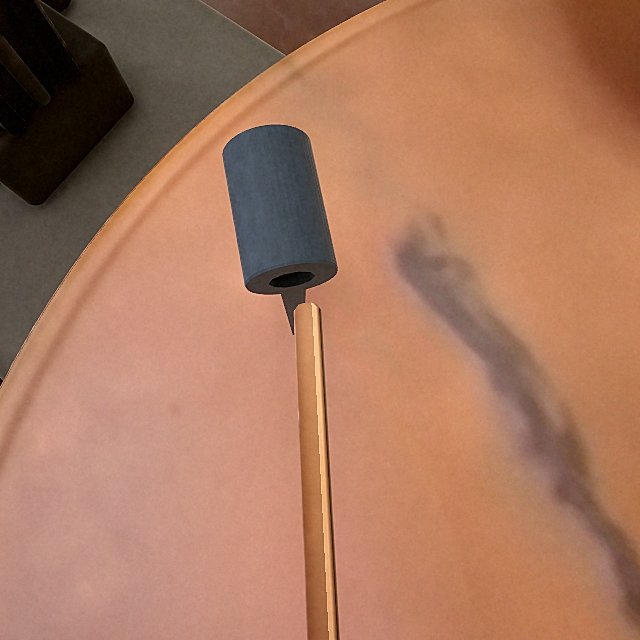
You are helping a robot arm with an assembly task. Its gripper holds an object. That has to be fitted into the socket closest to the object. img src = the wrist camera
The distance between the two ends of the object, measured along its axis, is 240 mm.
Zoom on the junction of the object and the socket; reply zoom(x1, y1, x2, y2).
zoom(210, 190, 460, 440)
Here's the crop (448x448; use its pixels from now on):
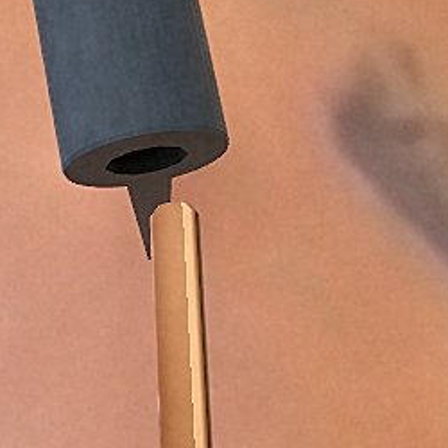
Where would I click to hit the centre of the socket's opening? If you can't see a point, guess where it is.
[147, 161]
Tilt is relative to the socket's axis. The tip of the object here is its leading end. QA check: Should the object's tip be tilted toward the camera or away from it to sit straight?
The tip should be tilted 7° toward the camera.
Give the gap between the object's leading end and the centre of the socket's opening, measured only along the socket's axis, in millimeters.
8.3
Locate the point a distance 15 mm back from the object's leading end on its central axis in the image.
[180, 335]
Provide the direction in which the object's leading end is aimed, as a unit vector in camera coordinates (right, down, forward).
[-0.05, -0.95, 0.32]
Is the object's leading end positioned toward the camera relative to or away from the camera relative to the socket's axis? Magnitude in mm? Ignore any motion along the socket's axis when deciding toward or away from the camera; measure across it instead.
6.8 mm toward
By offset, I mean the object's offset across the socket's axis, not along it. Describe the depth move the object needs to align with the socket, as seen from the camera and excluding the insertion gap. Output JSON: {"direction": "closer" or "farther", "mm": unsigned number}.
{"direction": "farther", "mm": 6.8}
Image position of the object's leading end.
[174, 208]
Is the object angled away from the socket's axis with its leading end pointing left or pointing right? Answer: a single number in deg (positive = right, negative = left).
8
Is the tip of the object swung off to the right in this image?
Yes.
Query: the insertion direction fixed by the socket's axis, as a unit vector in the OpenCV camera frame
[-0.19, -0.96, 0.20]
